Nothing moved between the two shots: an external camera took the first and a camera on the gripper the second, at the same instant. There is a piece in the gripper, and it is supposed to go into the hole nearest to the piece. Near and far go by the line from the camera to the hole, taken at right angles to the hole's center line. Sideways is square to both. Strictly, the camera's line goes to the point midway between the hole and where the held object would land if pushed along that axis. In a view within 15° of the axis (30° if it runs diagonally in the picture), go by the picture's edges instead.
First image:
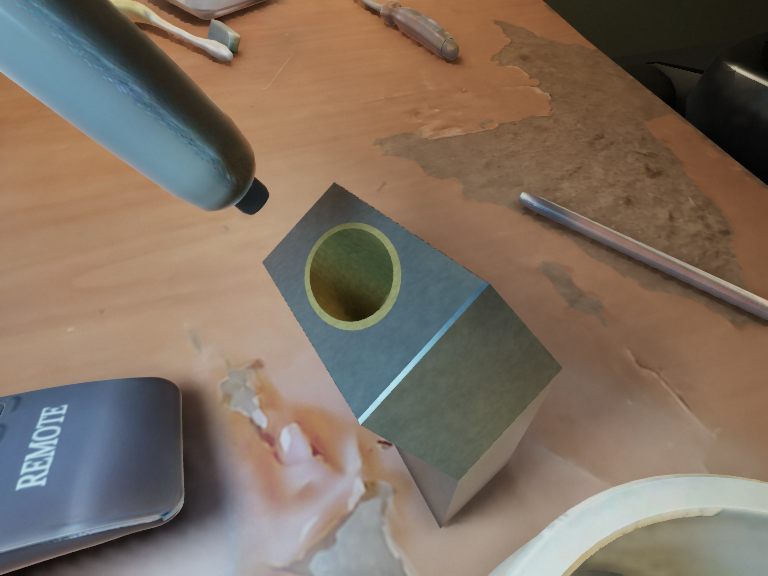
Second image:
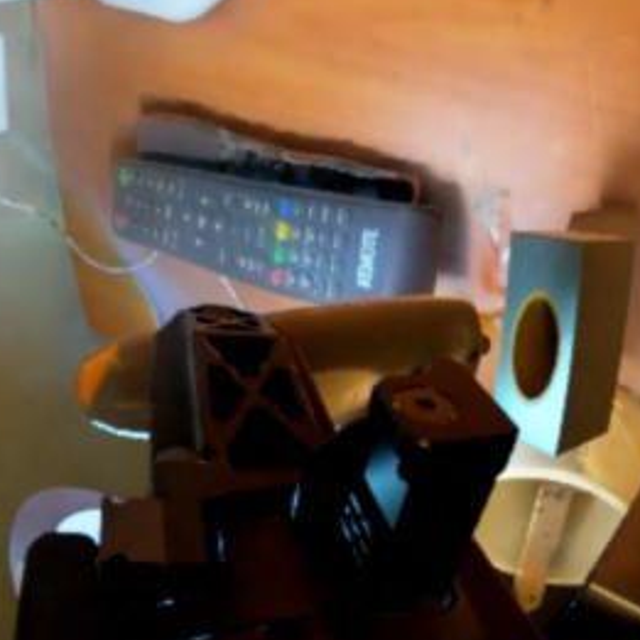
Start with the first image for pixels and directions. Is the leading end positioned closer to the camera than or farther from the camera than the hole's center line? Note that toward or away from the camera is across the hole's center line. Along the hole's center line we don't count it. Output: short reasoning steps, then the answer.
The first image: leading end at (259, 203), hole at (347, 270)
The second image: leading end at (484, 344), hole at (534, 350)
Let g be the gap along the axis, d the offset away from the first image's camera, and s the offset downward in the first image
s ≈ 1.4 mm
In the first image it looks 23.9 mm out along the axis: 0.85 g + 0.53 d = 23.9
In the second image it looks -5.7 mm across the axis (down is positive): -0.93 d - 0.37 s = -5.7
Solving: g = 24.6 mm, d = 5.6 mm
Final answer: farther
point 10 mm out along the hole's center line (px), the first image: (318, 245)
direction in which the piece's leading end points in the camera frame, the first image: [0.61, 0.53, 0.59]
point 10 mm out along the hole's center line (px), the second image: (516, 354)
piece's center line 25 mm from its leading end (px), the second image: (425, 354)
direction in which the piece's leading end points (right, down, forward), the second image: [0.86, 0.02, 0.51]
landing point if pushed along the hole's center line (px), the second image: (533, 334)
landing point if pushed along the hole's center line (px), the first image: (334, 267)
